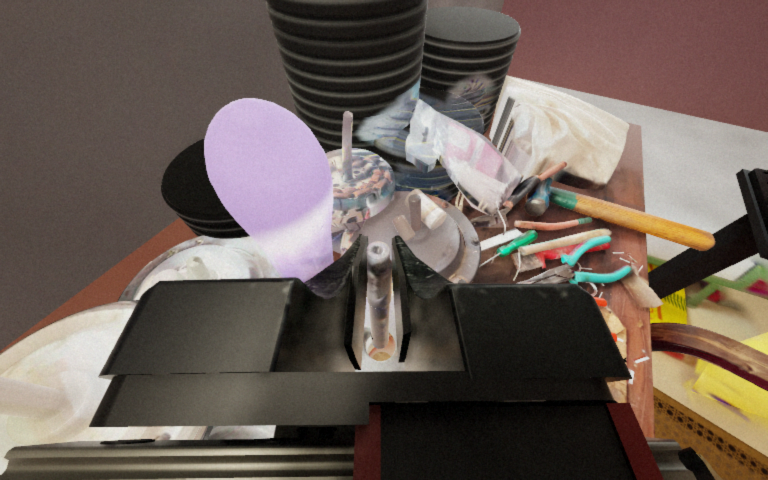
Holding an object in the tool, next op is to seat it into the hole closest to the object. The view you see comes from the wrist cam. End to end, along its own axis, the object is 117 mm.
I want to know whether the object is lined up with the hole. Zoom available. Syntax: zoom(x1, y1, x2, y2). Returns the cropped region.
zoom(350, 300, 450, 400)
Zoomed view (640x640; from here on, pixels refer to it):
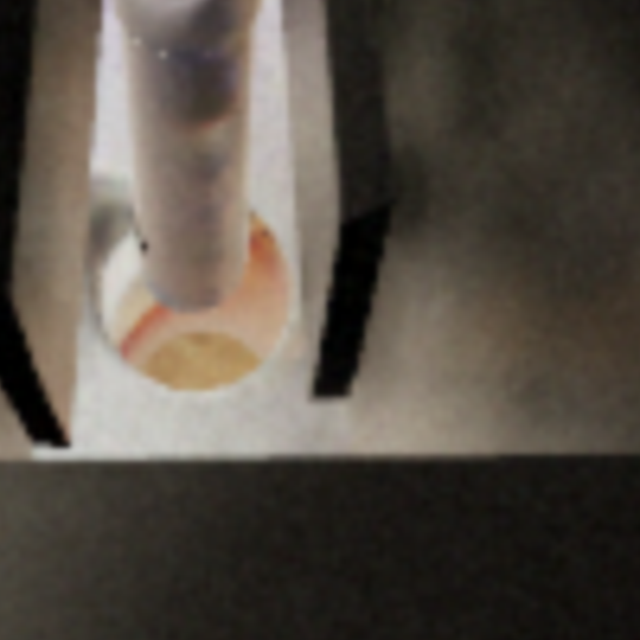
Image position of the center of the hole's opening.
[195, 287]
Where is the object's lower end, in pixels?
[192, 260]
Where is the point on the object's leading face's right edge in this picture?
[246, 260]
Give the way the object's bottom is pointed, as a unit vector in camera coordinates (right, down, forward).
[0.00, 0.68, 0.74]
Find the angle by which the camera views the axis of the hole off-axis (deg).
14
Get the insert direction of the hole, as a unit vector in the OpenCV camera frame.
[0.00, 0.58, 0.81]
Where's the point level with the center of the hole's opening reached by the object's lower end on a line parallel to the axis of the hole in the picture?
[195, 302]
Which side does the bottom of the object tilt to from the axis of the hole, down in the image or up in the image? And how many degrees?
7° down
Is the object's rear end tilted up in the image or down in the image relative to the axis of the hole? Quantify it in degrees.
7° up
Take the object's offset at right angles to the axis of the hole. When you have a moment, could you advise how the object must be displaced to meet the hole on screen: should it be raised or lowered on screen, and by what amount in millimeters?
Raised, 2.0 mm
